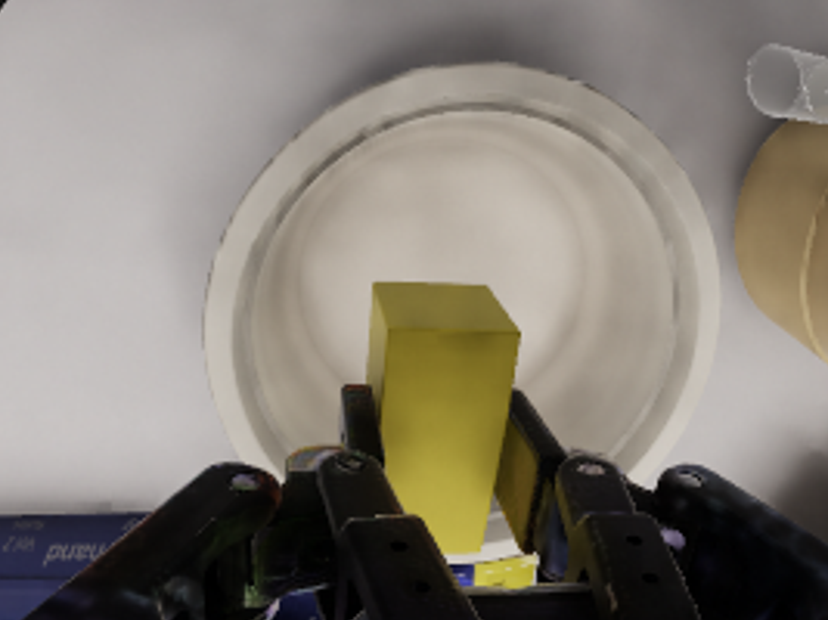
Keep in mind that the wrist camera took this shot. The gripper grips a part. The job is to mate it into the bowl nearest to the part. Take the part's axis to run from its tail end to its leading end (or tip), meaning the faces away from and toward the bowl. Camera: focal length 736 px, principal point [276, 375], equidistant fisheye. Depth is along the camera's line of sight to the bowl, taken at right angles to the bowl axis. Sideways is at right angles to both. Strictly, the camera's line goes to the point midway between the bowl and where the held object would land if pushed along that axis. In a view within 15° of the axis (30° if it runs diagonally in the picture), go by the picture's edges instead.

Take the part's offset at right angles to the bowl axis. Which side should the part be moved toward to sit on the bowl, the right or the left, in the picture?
right
